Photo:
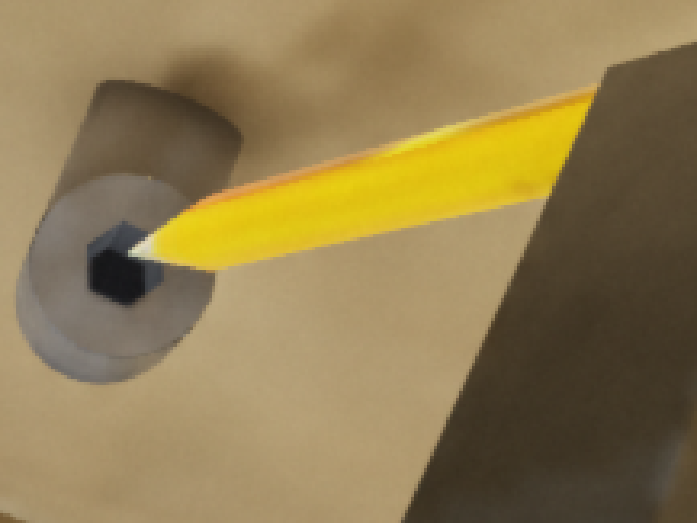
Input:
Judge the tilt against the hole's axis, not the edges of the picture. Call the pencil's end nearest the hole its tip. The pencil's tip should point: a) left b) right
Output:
b
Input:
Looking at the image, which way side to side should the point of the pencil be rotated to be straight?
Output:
Right
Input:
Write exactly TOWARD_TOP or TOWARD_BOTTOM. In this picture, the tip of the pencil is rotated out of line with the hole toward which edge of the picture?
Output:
TOWARD_TOP
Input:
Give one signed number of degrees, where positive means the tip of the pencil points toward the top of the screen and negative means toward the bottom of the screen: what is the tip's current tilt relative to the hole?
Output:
4
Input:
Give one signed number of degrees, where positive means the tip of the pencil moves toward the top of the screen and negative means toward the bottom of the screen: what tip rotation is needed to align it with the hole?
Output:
-4
